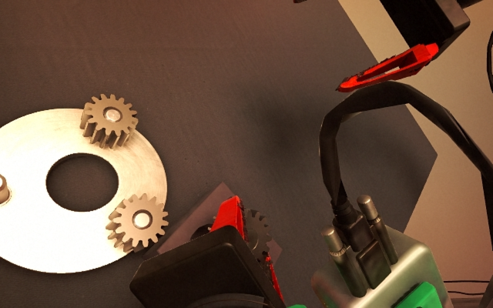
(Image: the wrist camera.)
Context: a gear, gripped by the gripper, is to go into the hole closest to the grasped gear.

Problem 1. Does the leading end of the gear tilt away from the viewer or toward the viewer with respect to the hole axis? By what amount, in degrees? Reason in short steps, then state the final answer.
Leading end at (230, 233)
20 mm back along its center line: (245, 238)
If it were straight, that would be at (245, 227)
The difference has a component of 2.3 px toward the viewer
At about 1.08 px/mm, that's 2.3 / 1.08 = 2.1 mm
Its rear end leans asin(2.1 / 20) = 6° that way, so its leading end points away from the viewer
So: Away, 6 degrees
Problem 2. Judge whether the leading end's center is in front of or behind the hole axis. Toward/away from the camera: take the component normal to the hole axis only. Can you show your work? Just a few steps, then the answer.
Leading end at (230, 233), hole at (213, 251)
Gap along the axis ≈ 29.2 mm
Pushed straight in, it lands at (212, 239)
Its miss has a component of 2.3 px away from the viewer
Scale that way ≈ 1.03 px/mm
Offset = 2.3 / 1.03 = 2.2 mm
So: Behind
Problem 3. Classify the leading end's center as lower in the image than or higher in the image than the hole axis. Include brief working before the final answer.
Leading end at (230, 233), hole at (213, 251)
Gap along the axis ≈ 29.2 mm
Pushed straight in, it lands at (212, 239)
Its miss has a component of 11.0 px toward the top of the picture
Scale that way ≈ 1.22 px/mm
Offset = 11.0 / 1.22 = 9.0 mm
So: Higher
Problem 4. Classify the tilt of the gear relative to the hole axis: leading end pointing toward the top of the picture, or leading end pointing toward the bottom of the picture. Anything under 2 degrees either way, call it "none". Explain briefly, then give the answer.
Leading end at (230, 233)
20 mm back along its center line: (245, 238)
If it were straight, that would be at (245, 227)
The difference has a component of 10.3 px toward the bottom of the picture
At about 1.43 px/mm, that's 10.3 / 1.43 = 7.2 mm
Its rear end leans asin(7.2 / 20) = 21° that way, so its leading end points toward the top of the picture
So: Up
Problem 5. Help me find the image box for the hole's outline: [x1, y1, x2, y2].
[188, 223, 235, 281]
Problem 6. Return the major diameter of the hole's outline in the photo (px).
57 px
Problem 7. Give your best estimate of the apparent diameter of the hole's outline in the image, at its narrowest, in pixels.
47 px
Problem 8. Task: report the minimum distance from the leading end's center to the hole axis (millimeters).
9.3 mm
